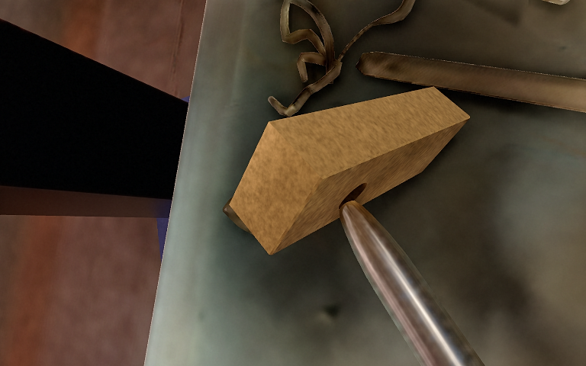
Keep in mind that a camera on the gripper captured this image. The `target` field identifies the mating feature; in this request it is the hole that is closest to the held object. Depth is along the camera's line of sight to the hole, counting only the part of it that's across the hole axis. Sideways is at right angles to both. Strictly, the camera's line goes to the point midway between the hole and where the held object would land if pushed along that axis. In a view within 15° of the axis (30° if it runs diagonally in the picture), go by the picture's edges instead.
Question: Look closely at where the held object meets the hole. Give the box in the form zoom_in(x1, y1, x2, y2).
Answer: zoom_in(300, 160, 460, 320)
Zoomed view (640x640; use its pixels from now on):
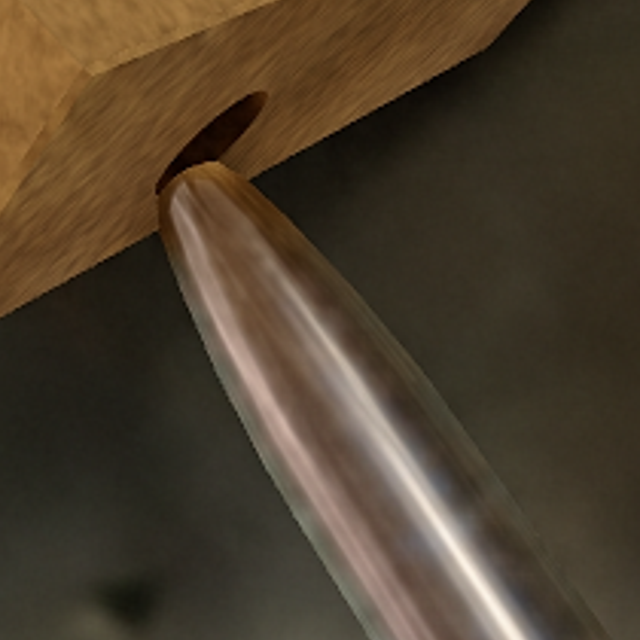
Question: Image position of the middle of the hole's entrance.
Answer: (211, 143)
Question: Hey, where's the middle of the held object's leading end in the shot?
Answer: (186, 180)
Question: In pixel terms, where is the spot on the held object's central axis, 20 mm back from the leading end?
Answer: (313, 375)
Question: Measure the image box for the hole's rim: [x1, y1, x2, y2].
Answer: [155, 90, 267, 195]
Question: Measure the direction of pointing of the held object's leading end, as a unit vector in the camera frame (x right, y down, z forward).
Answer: [-0.44, -0.75, 0.50]
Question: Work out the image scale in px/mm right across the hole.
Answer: 11.8
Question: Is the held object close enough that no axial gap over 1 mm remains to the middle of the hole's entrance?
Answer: yes
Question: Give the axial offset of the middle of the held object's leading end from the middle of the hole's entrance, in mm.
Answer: 0.6
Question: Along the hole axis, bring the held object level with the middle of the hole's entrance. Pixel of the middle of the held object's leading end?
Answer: (181, 175)
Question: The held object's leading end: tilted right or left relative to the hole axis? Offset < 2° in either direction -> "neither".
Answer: right
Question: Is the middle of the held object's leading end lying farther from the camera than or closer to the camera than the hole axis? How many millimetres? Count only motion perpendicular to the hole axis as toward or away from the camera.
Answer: 1.1 mm farther
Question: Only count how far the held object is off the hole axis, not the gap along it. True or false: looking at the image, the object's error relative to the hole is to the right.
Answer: False
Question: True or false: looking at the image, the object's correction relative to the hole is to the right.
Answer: True
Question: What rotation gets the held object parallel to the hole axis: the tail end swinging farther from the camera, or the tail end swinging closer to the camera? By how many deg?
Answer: 11° farther
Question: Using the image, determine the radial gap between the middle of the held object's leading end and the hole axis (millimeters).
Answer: 3.9
